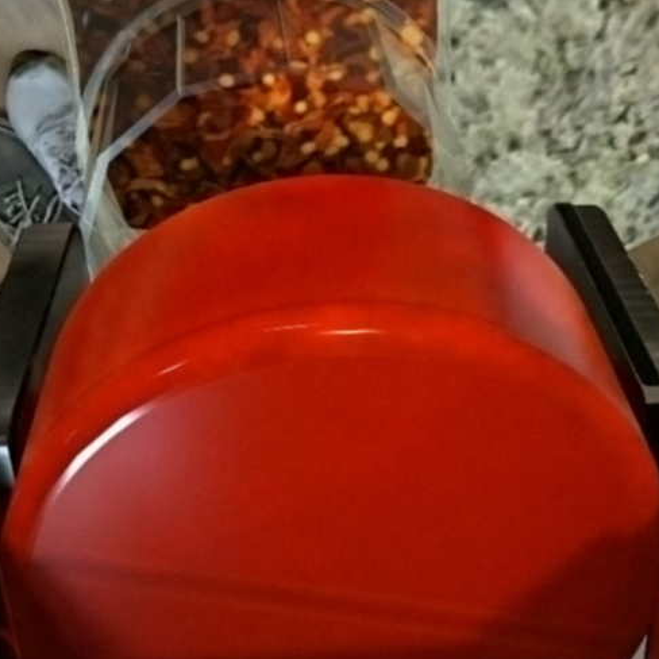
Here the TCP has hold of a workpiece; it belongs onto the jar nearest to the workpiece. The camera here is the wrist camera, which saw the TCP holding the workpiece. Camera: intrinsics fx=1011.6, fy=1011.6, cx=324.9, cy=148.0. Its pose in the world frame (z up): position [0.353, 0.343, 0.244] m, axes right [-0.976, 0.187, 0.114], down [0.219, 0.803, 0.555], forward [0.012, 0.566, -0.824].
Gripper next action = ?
Swing the workpiece's back end 3.0° to the right and 8.2° further from the camera, pivoting on its leading end. Move the workpiece 2.3 mm to the left. Then guide it straight on.

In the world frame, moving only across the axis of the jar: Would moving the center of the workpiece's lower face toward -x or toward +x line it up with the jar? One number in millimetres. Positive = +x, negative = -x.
2.3

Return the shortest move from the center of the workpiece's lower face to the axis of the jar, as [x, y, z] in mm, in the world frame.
[2.3, -0.2, 0.0]

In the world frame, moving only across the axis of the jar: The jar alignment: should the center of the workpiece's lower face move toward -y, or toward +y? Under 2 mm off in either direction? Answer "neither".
neither

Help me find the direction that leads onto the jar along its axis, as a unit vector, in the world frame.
[0.00, 0.00, -1.00]
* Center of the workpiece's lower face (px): (326, 419)
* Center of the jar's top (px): (281, 237)
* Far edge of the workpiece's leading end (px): (349, 612)
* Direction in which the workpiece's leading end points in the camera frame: [-0.05, -0.44, 0.90]
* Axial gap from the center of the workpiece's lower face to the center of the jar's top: 30.0 mm
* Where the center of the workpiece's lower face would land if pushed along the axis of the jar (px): (299, 235)
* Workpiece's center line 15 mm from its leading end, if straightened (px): (345, 550)
